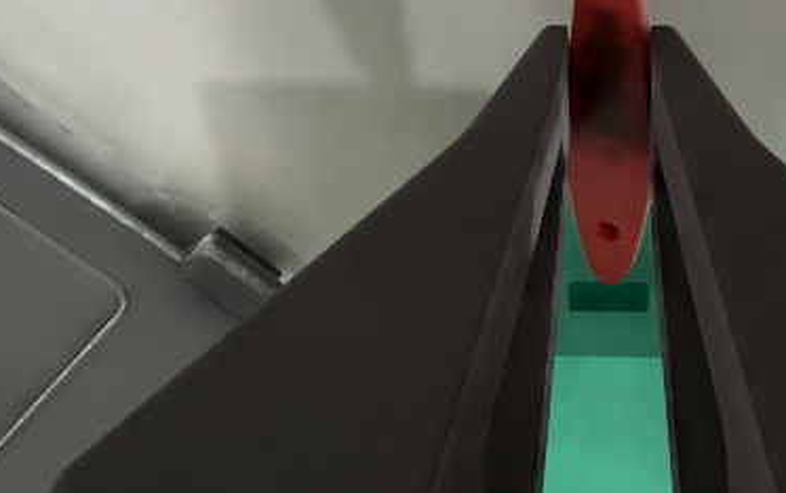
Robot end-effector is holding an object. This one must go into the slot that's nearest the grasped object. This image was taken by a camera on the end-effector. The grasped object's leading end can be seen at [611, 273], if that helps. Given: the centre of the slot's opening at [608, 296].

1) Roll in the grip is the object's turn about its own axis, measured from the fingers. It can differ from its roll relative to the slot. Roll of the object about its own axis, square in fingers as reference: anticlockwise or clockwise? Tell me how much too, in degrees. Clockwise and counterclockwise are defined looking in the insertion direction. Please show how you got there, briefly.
Across its leading end, its midline runs from [598, 270] to [623, 276]
Square in the fingers, that would run from [598, 273] to [624, 273]
So it's rolled about 14° clockwise
So: 14 deg clockwise
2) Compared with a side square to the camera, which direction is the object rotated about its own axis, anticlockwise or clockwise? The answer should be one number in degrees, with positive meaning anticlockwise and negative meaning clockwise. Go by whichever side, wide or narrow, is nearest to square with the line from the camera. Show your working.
Across its leading end, its midline runs from [598, 270] to [623, 276]
Square to the camera, that would run from [598, 273] to [624, 273]
So it's rolled about 14° clockwise
So: -14
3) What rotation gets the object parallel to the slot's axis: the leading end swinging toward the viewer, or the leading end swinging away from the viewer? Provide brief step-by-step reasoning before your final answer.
If it were straight, the object would be seen about 41° from end-on
It's seen about 32° from end-on
Its tail end leans 41 - 32 = 9° toward the viewer, so its leading end points away from the viewer
So: toward
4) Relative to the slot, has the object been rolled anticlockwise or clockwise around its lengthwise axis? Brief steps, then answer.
Across its leading end, its midline runs from [598, 270] to [623, 276]
Matched to the slot, that would run from [598, 273] to [624, 273]
So it's rolled about 14° clockwise
So: clockwise
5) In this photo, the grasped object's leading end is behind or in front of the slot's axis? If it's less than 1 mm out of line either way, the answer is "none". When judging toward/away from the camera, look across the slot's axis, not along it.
behind
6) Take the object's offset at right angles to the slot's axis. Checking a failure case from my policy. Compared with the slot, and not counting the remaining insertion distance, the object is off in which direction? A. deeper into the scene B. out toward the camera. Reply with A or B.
A
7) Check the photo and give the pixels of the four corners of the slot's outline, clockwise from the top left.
[567, 281], [648, 282], [650, 312], [566, 311]
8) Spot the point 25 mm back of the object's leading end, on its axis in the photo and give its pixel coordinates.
[610, 172]
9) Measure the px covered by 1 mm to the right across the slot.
6.3
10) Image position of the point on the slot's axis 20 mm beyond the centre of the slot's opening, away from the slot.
[608, 202]
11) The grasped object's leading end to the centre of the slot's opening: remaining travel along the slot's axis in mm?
2.6 mm
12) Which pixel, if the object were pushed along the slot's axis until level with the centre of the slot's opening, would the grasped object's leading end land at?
[610, 284]
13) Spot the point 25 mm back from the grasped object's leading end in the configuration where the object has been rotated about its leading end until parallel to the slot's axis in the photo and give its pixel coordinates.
[611, 153]
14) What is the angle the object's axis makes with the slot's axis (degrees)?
8
